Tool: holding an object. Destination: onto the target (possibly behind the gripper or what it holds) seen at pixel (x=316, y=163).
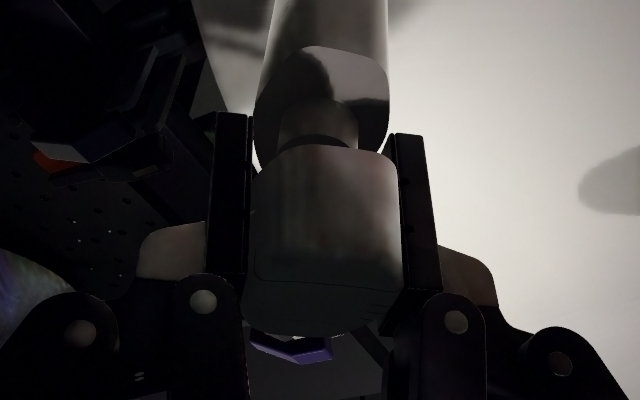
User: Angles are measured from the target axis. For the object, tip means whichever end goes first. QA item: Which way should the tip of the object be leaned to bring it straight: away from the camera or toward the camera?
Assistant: The tip should be leaned 10° away from the camera.
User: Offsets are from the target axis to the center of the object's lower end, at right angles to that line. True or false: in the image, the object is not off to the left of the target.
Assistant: True
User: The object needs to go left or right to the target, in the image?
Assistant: Left
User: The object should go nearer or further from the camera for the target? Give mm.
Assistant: Further, 2.8 mm.
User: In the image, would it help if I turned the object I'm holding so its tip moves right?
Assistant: Yes
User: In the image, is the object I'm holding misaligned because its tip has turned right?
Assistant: No
